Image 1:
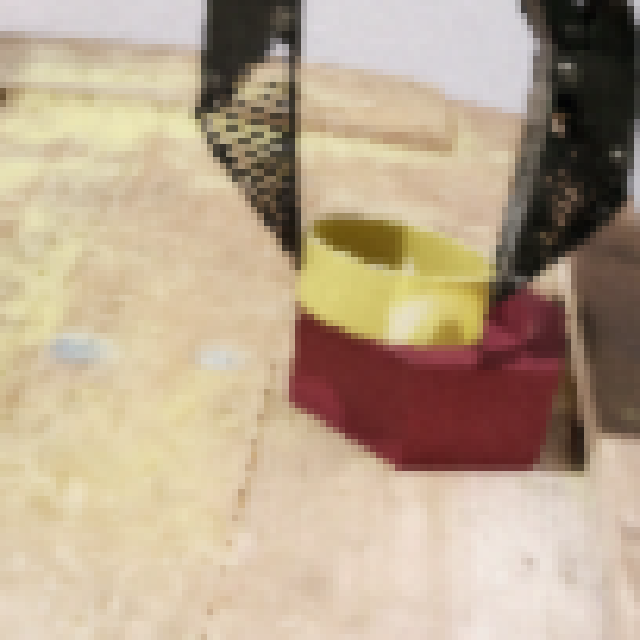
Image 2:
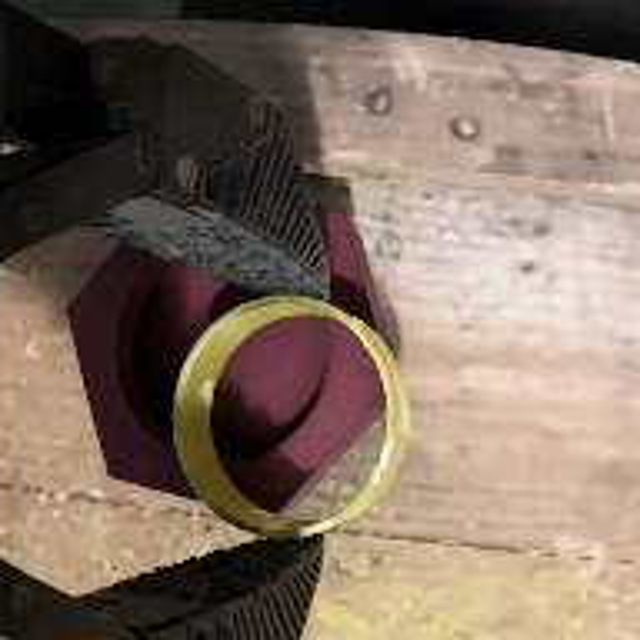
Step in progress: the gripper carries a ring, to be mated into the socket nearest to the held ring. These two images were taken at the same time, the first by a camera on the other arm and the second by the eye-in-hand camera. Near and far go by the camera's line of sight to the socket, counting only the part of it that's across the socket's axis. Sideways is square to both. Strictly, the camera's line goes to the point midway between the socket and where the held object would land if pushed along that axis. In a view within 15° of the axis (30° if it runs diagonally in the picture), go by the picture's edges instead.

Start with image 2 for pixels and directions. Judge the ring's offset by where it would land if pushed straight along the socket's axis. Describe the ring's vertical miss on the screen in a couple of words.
Too far down
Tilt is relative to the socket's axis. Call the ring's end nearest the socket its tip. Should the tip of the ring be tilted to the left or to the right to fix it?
The tip should be tilted to the left.
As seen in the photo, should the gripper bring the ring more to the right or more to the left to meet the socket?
It should bring it more to the left.
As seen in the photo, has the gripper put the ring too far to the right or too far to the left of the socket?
It has put it too far to the right.
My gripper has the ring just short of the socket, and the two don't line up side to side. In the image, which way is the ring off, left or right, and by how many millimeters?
Right, 22 mm
